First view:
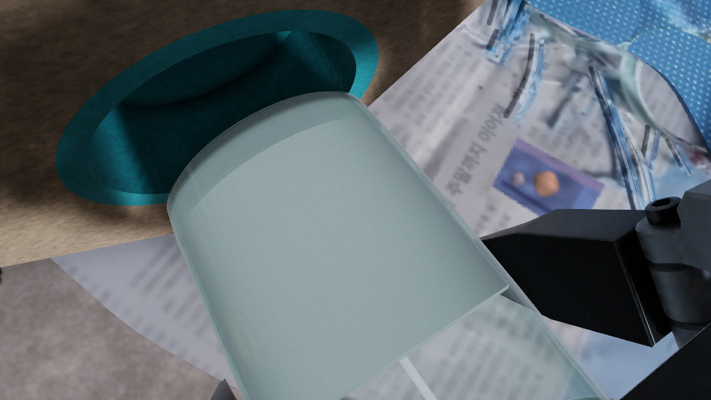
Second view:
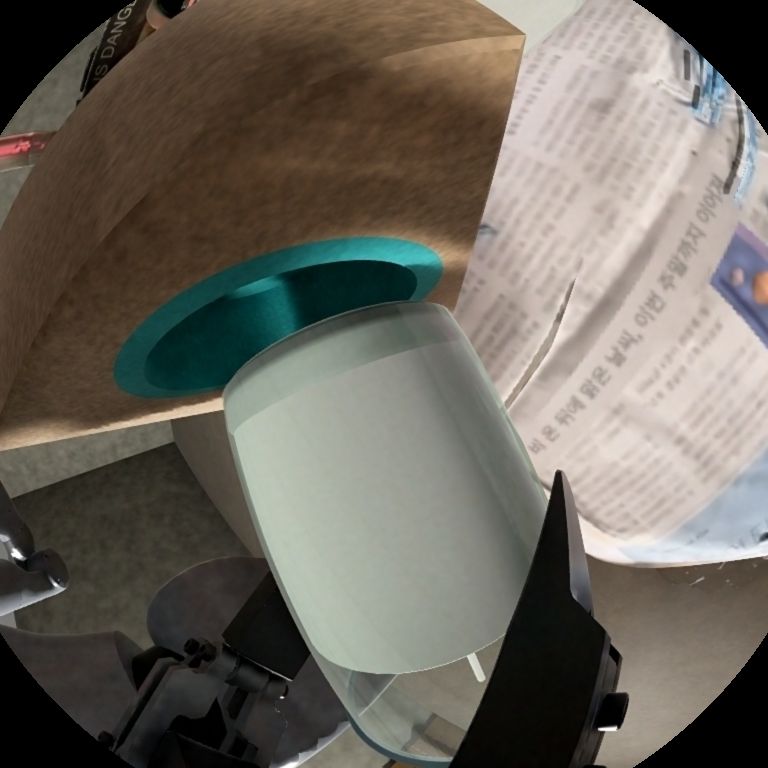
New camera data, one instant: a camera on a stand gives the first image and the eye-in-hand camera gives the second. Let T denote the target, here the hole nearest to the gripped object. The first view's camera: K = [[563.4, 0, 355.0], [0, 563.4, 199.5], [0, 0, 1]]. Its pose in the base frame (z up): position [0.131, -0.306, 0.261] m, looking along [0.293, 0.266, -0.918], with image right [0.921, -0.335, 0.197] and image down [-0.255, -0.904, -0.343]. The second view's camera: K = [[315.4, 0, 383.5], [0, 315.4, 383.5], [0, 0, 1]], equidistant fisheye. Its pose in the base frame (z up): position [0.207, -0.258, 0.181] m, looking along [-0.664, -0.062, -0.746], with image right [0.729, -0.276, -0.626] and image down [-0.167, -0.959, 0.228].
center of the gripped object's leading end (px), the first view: [268, 160]
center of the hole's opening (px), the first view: [232, 124]
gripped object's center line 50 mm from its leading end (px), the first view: [379, 341]
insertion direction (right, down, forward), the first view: [-0.45, -0.86, 0.23]
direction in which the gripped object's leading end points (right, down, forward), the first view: [-0.53, -0.81, 0.26]
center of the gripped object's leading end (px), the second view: [337, 358]
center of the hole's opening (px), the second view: [284, 339]
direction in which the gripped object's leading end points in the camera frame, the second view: [-0.38, -0.92, 0.12]
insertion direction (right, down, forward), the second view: [-0.37, -0.93, 0.02]
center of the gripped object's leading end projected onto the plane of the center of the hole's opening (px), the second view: [324, 324]
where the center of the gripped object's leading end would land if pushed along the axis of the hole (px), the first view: [254, 131]
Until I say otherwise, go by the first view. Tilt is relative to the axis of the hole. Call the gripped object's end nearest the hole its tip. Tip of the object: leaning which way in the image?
Left
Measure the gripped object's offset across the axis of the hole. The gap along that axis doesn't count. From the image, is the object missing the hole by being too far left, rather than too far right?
No
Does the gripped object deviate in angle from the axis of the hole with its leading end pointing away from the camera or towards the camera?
away
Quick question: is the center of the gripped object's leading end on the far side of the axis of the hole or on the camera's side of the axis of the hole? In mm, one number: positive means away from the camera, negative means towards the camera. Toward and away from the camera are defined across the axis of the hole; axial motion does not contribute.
8.8
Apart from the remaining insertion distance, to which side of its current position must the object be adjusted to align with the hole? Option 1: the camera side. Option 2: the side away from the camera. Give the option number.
1
